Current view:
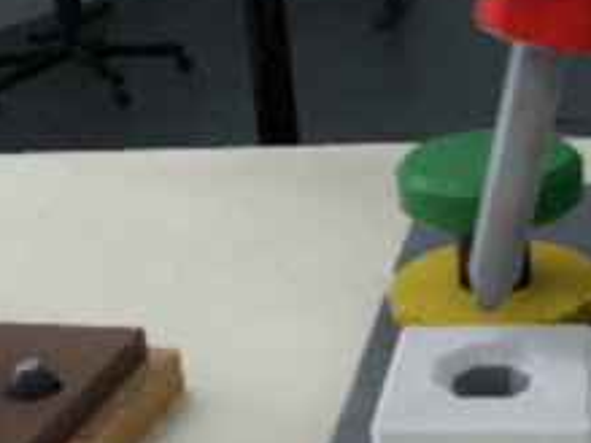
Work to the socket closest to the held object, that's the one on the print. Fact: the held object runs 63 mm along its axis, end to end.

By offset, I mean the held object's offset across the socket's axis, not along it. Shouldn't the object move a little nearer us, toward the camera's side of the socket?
Yes

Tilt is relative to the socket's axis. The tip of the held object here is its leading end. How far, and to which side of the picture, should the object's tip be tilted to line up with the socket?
13.9° to the right

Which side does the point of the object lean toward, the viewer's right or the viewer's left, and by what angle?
The viewer's left, 13.9°

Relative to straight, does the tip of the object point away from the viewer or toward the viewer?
toward

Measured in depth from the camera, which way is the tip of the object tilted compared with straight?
Toward the camera
